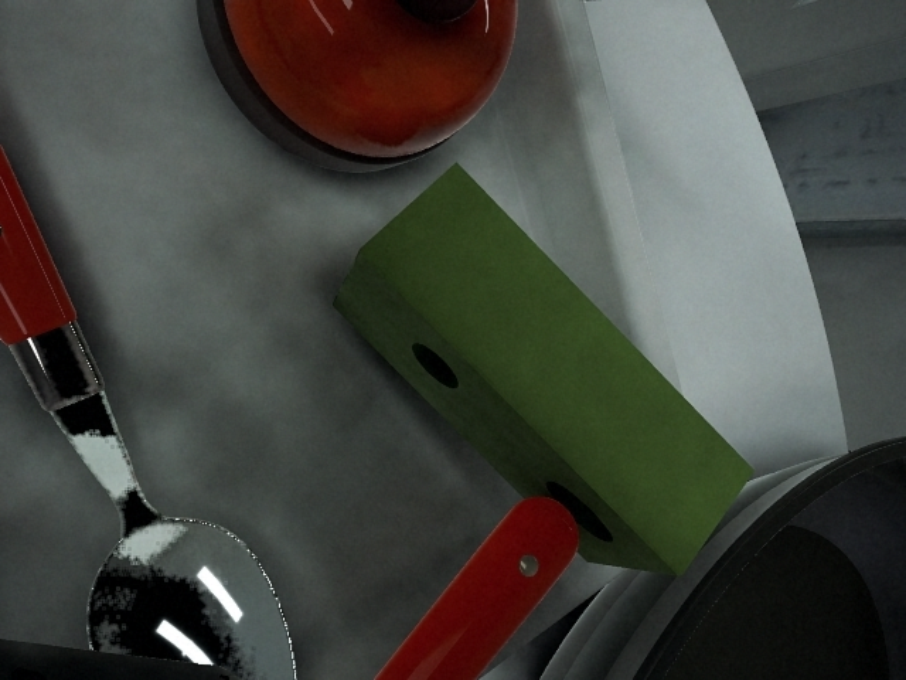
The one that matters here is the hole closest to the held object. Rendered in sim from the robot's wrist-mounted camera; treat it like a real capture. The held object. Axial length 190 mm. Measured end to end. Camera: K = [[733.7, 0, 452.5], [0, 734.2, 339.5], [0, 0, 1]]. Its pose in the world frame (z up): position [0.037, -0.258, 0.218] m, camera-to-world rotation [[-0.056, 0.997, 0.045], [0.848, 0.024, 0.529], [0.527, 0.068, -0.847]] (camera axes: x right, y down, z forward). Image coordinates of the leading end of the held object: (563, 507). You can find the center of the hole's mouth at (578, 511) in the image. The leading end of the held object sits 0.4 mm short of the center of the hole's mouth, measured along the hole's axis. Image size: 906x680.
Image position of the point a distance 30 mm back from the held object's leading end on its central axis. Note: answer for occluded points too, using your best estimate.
(478, 612)
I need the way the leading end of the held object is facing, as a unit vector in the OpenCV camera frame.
[0.66, -0.66, 0.36]
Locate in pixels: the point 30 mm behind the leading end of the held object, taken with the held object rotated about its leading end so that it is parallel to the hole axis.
(479, 613)
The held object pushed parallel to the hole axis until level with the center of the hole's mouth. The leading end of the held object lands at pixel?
(564, 506)
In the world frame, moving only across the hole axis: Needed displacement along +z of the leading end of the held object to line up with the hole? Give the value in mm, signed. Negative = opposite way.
5.0
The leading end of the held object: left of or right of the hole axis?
Left
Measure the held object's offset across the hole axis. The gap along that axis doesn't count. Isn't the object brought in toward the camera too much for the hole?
No
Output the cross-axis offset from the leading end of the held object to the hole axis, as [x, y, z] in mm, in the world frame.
[-0.1, -0.1, 5.0]
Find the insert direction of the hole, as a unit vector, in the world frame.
[-0.69, 0.73, 0.00]
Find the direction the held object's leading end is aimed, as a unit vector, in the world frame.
[-0.68, 0.74, -0.01]
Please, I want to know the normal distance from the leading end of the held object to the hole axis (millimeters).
5.0 mm
